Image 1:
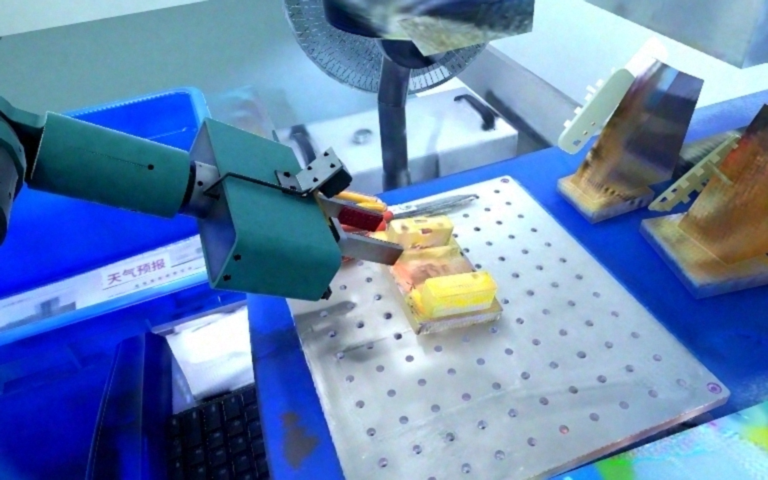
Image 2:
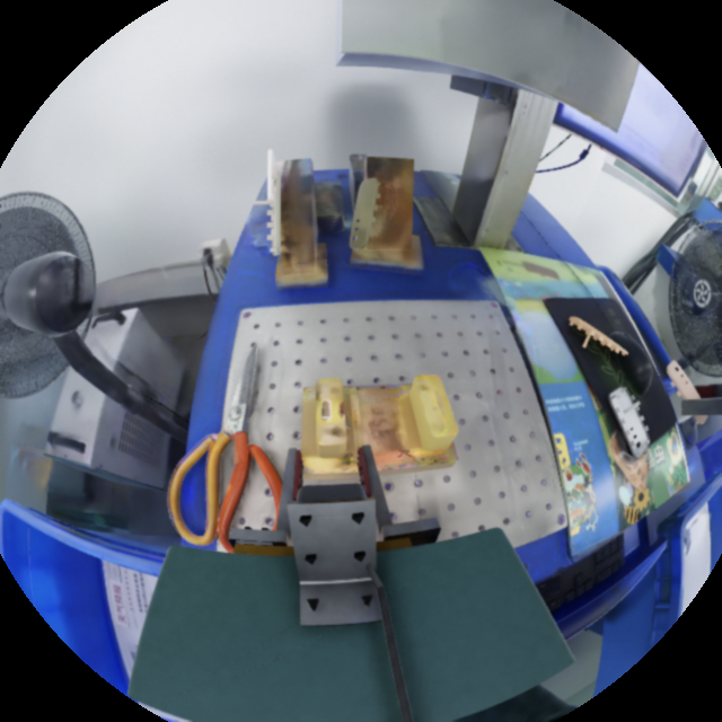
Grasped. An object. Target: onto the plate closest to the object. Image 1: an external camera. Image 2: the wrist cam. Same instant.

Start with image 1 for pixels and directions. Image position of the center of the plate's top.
(459, 303)

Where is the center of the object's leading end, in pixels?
(430, 279)

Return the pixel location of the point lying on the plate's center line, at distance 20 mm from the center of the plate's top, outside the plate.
(459, 286)

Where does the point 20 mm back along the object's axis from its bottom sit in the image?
(435, 262)

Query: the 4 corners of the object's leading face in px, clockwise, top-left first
(367, 242), (442, 234), (500, 321), (415, 336)

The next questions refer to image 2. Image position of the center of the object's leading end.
(375, 431)

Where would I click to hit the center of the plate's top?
(393, 416)

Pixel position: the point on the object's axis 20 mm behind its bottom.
(378, 417)

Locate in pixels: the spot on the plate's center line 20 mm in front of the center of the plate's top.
(396, 407)

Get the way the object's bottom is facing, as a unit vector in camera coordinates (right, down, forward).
[-0.07, 0.70, 0.71]

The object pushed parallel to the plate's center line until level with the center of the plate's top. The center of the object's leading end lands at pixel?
(373, 437)

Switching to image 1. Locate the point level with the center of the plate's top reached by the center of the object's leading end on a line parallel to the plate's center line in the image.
(430, 294)

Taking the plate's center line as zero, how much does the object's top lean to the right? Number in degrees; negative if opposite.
13

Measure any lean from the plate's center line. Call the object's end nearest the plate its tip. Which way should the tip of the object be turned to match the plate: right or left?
Right

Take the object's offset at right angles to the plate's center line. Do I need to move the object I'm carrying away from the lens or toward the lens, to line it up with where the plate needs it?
I need to move it toward the lens.

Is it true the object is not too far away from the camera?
No

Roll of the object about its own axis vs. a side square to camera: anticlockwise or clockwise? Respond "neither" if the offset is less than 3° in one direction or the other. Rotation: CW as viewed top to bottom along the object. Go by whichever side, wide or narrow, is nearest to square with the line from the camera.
Anticlockwise

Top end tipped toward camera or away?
away
